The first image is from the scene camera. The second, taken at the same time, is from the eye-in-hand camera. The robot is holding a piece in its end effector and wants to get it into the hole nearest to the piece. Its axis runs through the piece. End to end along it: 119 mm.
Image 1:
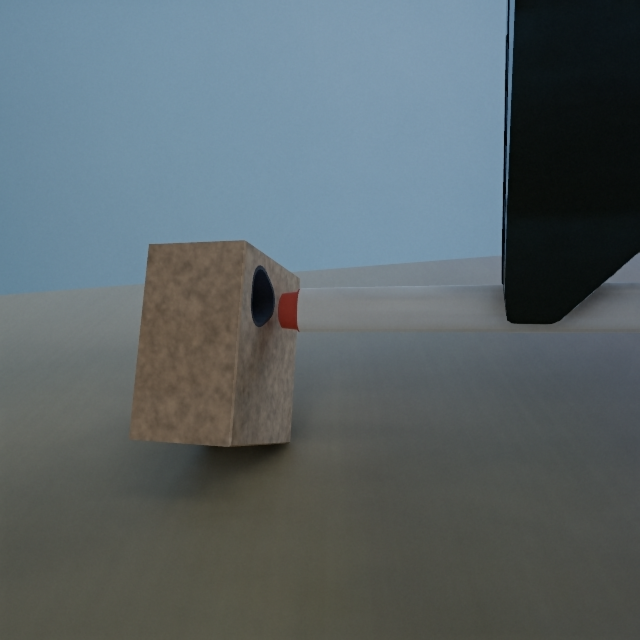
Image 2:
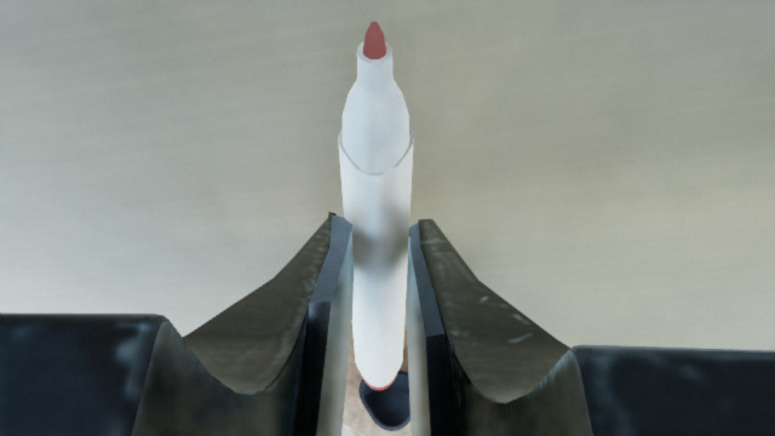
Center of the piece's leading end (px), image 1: (282, 311)

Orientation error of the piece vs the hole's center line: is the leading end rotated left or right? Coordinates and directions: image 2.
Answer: Right

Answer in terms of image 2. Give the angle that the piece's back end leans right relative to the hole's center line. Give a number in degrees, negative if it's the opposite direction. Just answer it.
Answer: -3.1
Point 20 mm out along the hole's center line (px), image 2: (396, 367)

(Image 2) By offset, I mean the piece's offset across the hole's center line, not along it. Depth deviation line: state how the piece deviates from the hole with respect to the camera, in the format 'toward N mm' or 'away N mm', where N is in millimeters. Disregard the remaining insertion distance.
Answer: away 4.7 mm
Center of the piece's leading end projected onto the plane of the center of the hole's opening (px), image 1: (269, 311)
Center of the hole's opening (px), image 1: (262, 297)
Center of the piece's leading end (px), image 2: (379, 372)
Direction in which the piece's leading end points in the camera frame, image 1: [-0.97, 0.00, 0.26]

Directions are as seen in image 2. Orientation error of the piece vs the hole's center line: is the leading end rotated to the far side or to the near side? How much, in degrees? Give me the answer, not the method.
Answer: 0.3° to the near side
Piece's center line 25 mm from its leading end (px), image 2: (378, 330)
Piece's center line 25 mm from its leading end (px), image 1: (368, 310)
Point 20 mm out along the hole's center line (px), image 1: (331, 296)
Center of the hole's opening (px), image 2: (391, 397)
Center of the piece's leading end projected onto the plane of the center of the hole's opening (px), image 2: (378, 378)

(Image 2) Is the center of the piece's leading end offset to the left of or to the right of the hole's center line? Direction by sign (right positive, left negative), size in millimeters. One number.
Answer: -4.1

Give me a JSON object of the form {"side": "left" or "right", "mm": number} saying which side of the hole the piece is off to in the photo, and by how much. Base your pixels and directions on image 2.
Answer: {"side": "left", "mm": 4.1}
